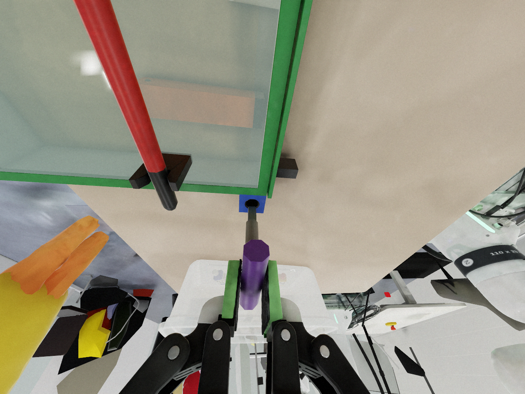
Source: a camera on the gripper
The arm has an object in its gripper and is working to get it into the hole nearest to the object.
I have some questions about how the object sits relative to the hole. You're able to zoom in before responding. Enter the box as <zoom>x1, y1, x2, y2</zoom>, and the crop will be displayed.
<zoom>190, 170, 290, 270</zoom>
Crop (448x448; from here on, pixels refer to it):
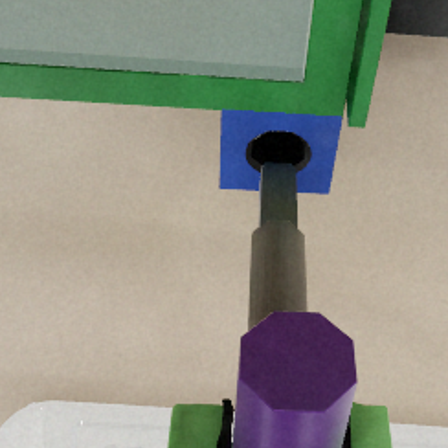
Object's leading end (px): (277, 172)
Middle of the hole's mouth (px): (278, 154)
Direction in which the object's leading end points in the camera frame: [-0.05, -0.61, 0.79]
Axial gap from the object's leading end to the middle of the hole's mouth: 7 mm
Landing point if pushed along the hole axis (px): (277, 149)
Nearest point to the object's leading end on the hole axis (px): (278, 176)
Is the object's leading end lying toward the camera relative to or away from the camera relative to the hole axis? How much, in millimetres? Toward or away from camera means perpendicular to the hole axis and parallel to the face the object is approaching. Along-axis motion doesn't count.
Toward, 2 mm
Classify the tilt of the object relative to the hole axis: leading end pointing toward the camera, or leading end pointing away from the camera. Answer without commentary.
Away
